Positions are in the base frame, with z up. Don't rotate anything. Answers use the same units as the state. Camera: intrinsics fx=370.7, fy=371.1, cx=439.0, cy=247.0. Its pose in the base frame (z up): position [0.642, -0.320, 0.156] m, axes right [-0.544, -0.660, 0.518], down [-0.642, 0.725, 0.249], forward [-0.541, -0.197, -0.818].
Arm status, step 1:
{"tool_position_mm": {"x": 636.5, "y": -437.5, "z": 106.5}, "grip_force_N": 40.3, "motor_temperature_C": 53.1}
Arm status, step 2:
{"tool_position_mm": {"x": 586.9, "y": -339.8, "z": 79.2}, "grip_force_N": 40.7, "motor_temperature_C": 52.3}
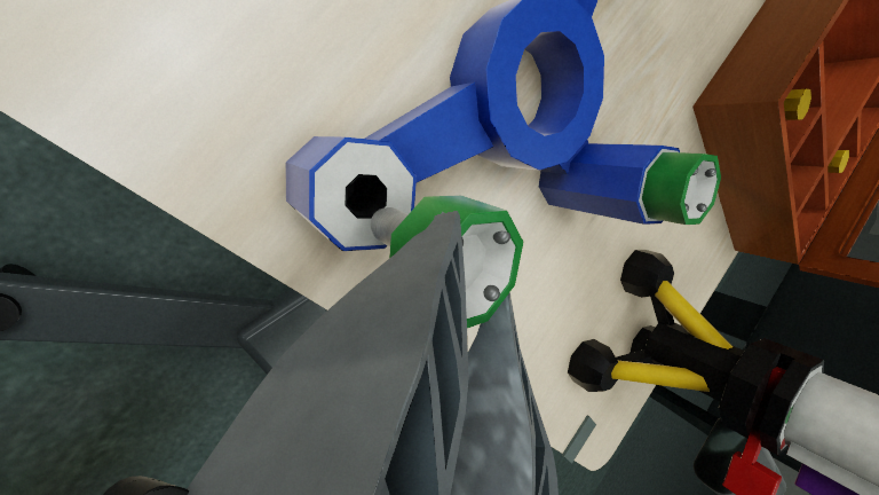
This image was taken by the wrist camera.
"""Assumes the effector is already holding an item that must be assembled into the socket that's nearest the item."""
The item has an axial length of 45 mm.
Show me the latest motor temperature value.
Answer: 52.3 C
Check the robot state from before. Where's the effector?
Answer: {"x": 586.9, "y": -339.8, "z": 79.2}
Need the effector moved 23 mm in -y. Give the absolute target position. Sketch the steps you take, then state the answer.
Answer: Now at {"x": 586.9, "y": -339.8, "z": 79.2}
Move by {"x": 0.0, "y": -23.0, "z": 0.0}
x: 586.9 + 0.0 = 586.9
y: -339.8 - 23.0 = -362.8
z: 79.2 + 0.0 = 79.2
Answer: {"x": 586.9, "y": -362.8, "z": 79.2}
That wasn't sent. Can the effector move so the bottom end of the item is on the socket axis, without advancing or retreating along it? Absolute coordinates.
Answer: {"x": 595.2, "y": -342.2, "z": 79.2}
